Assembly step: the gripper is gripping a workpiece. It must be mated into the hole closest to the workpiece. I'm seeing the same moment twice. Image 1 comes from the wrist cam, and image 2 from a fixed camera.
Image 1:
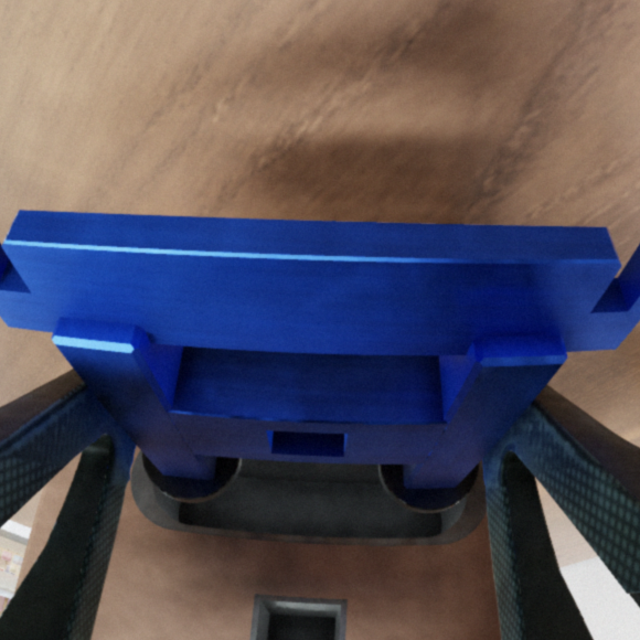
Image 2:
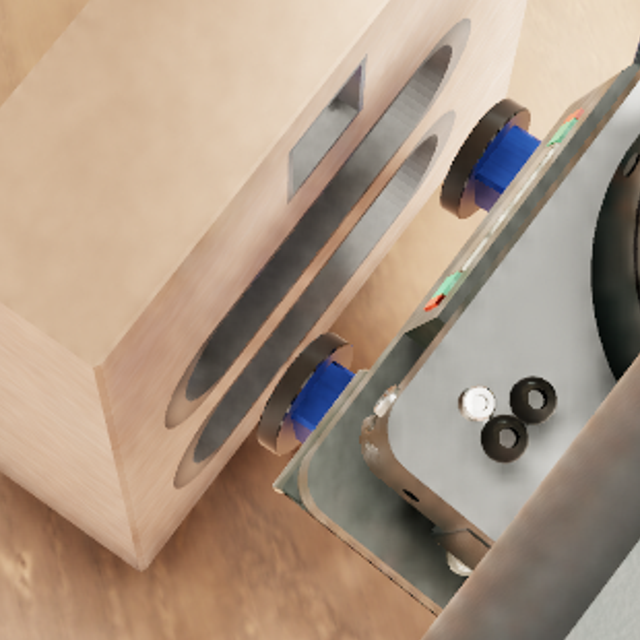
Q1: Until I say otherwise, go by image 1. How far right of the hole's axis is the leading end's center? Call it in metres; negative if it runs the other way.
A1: +0.0003

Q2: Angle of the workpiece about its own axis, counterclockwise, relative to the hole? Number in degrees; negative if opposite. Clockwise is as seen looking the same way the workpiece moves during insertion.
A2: +1

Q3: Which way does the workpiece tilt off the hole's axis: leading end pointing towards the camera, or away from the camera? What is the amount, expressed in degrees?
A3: Away, 5 degrees

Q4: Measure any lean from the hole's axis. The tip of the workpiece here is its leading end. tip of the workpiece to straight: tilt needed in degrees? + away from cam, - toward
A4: -5°

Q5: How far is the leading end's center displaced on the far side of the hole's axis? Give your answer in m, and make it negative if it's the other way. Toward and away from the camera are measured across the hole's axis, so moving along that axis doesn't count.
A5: +0.0006
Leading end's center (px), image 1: (309,465)
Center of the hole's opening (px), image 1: (309,487)
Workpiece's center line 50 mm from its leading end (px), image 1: (308,370)
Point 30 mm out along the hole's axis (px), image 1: (307,438)
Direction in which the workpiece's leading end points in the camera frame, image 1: [0.02, 0.68, 0.73]
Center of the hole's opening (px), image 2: (322,221)
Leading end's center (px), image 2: (387,268)
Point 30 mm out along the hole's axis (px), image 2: (468,319)
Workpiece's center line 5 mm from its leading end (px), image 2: (411,283)
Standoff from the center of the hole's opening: 0.0137 m
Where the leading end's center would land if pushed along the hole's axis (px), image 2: (321,223)
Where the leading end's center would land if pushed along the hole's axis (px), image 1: (310,485)

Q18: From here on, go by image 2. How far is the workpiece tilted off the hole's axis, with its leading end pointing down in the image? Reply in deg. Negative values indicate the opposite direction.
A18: +1
